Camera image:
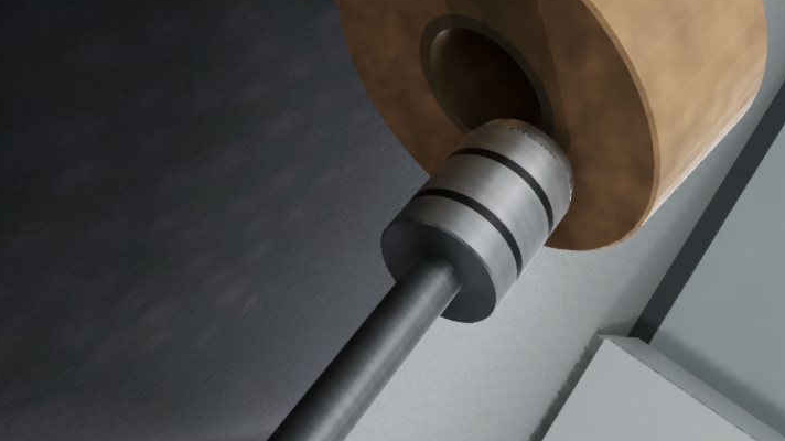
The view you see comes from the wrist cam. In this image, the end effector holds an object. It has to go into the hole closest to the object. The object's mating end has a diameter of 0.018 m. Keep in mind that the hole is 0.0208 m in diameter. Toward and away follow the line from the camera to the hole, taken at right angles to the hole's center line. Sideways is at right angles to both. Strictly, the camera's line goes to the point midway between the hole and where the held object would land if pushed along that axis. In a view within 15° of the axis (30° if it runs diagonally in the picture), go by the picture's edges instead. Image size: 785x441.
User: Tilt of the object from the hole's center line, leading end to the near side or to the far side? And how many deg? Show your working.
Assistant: If it were straight, the object would be seen about 57° from end-on
It's seen about 50° from end-on
Its back end leans 57 - 50 = 7° to the near side, so its leading end points to the far side
=> 7 degrees to the far side
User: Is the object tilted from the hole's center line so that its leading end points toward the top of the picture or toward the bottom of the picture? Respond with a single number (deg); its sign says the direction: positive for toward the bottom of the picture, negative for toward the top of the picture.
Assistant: -7
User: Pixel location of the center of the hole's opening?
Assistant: (484, 90)
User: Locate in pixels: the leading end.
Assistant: (524, 163)
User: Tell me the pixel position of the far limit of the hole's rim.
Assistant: (457, 116)
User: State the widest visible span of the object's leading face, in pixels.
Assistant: 117
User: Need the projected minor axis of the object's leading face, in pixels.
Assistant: 75
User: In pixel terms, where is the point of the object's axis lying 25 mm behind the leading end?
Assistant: (433, 278)
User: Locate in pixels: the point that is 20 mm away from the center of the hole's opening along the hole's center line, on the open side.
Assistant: (390, 169)
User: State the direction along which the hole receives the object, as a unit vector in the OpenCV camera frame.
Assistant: [0.60, -0.55, 0.58]
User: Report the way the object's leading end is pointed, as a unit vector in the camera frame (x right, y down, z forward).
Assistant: [0.45, -0.58, 0.68]
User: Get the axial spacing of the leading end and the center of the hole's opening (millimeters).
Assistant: 2.6
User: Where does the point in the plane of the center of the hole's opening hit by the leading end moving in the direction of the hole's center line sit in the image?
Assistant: (536, 152)
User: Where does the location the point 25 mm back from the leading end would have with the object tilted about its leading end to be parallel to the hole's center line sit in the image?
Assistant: (408, 271)
